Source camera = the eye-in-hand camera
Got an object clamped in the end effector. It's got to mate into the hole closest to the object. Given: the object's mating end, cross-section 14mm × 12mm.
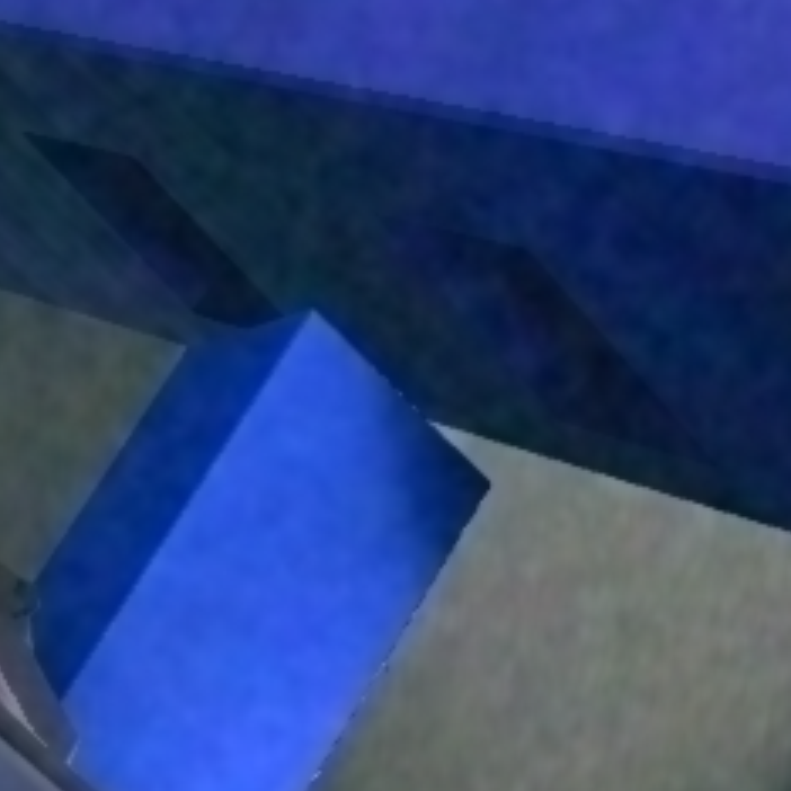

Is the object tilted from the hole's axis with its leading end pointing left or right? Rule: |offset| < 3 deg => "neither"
Left

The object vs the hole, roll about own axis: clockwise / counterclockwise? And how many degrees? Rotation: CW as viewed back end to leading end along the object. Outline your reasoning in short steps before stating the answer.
Across its leading end, its midline runs from [248, 325] to [428, 499]
Matched to the hole, that would run from [260, 322] to [416, 501]
So it's rolled about 9° counterclockwise
So: 9 deg counterclockwise

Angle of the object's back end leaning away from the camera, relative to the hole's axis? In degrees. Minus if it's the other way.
-16
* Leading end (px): [340, 413]
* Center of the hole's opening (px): [544, 339]
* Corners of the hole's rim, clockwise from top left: [371, 212], [527, 248], [719, 468], [559, 421]
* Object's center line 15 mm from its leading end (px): [202, 632]
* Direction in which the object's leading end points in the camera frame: [0.46, -0.79, 0.42]
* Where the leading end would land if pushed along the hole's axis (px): [457, 269]
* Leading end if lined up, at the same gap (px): [427, 484]
